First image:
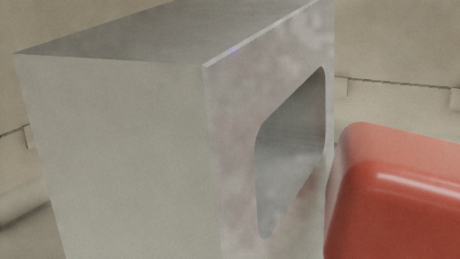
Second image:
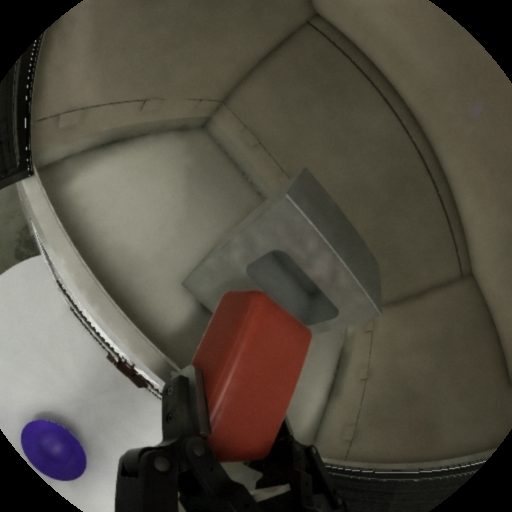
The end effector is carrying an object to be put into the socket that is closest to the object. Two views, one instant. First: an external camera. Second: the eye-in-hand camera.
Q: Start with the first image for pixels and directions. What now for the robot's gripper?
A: Swing the object's rear end 6° toward the top of the picture and 17° toward the viewer, pivoting on its leading end. Roll it 13° anticlockwise, as seen from its rear end. Move the object 11 mm toward the top of the picture and 4 mm toward the viewer. Then push it straight in.

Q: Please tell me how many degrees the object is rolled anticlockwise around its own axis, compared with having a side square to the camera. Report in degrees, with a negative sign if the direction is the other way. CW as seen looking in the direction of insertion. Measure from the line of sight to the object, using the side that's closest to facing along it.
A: 18
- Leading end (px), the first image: (332, 184)
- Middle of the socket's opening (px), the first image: (296, 144)
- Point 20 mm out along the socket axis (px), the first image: (359, 152)
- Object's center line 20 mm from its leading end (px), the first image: (396, 200)
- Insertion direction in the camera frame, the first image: [-0.89, -0.11, 0.43]
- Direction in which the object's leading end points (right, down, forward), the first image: [-0.96, -0.23, 0.15]
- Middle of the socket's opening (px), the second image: (293, 293)
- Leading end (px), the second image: (273, 310)
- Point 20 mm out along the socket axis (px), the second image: (284, 317)
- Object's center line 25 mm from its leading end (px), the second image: (259, 346)
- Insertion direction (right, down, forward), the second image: [0.37, -0.59, 0.72]
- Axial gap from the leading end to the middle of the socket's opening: 12 mm
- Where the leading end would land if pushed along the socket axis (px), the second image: (279, 296)
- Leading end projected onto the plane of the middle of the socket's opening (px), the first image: (295, 178)
